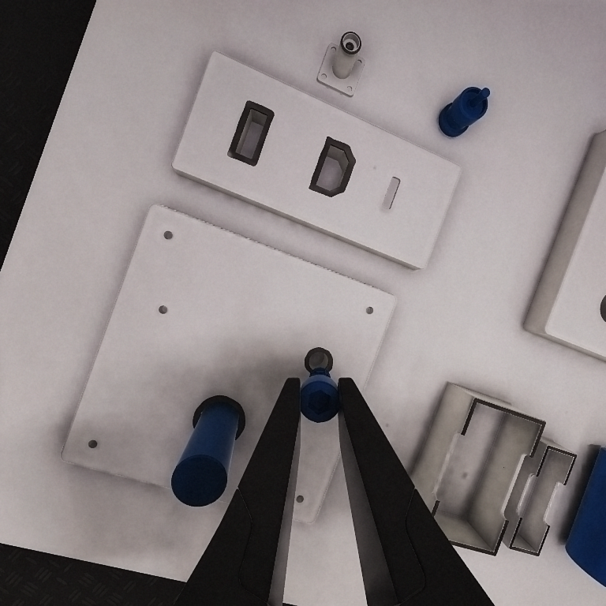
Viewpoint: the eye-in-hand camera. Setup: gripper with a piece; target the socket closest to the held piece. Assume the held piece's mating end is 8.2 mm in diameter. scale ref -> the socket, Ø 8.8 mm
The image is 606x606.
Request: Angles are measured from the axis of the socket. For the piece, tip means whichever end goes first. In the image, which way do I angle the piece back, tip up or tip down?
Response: Tip up

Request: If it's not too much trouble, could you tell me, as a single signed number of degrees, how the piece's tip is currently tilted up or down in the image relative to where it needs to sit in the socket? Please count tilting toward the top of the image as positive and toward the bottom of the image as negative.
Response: -2°

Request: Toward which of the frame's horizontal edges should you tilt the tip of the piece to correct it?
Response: Toward the top edge

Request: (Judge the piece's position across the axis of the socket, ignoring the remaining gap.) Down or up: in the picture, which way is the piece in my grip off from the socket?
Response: down

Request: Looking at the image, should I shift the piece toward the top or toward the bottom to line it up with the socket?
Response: Shift it toward the top of the image.

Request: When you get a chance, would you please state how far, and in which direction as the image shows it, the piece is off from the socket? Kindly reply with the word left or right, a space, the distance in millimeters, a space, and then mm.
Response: left 2.0 mm

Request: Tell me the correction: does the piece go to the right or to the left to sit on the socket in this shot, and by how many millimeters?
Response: To the right, 2.0 millimeters

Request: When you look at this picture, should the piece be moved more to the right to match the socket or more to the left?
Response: right

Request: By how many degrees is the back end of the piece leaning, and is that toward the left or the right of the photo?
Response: 11°, toward the left.

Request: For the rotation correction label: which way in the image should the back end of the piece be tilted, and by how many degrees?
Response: Right, 11°
